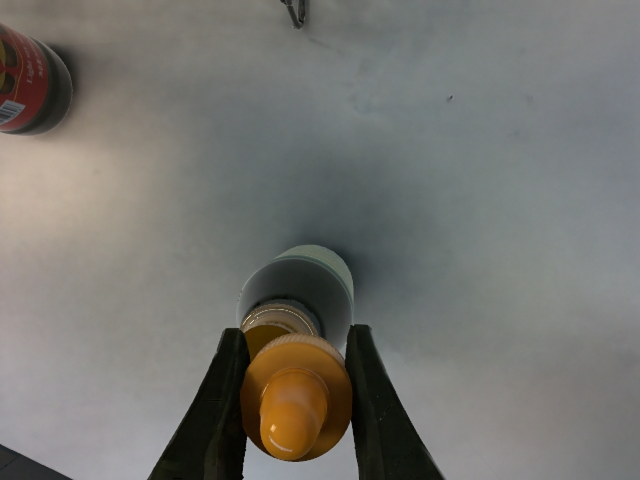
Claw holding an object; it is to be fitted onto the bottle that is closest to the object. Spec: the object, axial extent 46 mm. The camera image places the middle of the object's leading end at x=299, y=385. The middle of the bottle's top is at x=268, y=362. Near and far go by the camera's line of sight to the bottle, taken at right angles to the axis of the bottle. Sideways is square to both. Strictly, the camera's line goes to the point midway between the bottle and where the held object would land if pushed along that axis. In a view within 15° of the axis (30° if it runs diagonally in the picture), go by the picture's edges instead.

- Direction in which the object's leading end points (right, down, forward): [0.01, 0.10, 0.99]
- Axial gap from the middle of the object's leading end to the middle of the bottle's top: 14.4 mm
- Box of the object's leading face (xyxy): [247, 332, 351, 439]
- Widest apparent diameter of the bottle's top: 78 px
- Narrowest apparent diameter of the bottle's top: 74 px
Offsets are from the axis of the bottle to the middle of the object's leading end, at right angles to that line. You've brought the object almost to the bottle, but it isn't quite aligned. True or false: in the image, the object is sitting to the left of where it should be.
False
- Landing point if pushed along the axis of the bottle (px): x=304, y=368
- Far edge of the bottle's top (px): x=253, y=396
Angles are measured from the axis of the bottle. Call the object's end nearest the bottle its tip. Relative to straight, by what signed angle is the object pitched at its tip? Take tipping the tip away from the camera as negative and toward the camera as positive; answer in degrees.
-10°
